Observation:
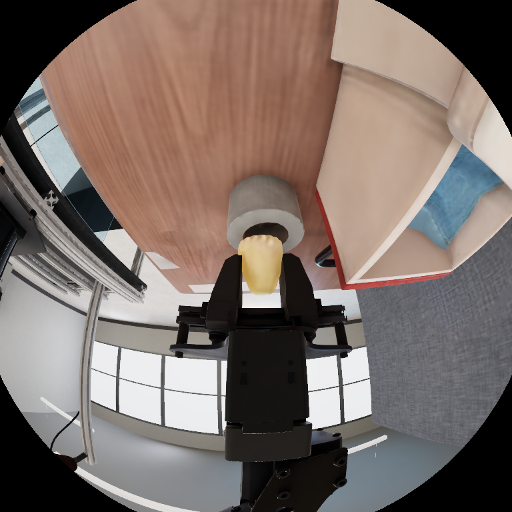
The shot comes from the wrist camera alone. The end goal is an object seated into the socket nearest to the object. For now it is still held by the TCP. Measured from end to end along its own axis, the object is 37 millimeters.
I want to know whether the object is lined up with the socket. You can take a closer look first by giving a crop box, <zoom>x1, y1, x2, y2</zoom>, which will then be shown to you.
<zoom>210, 200, 340, 330</zoom>
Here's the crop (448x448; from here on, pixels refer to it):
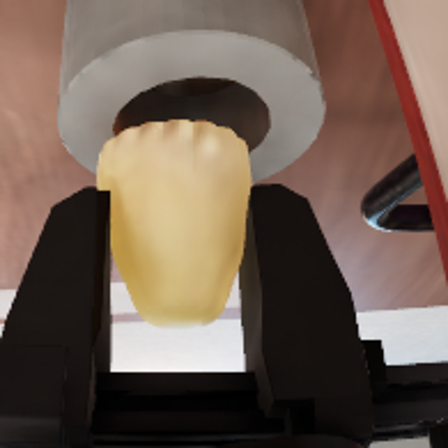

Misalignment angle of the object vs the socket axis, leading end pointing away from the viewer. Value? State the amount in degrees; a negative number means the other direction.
-6

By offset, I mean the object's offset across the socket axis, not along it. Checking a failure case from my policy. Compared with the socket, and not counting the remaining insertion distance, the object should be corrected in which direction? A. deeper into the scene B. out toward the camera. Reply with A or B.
B

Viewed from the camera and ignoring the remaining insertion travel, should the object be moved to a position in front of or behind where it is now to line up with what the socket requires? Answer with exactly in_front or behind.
in_front
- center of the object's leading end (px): x=173, y=153
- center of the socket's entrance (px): x=192, y=127
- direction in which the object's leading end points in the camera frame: [-0.01, -0.90, 0.43]
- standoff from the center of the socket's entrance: 4.1 mm
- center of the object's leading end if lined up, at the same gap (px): x=193, y=143
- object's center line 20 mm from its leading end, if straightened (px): x=178, y=238
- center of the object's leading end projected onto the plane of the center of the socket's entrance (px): x=173, y=138
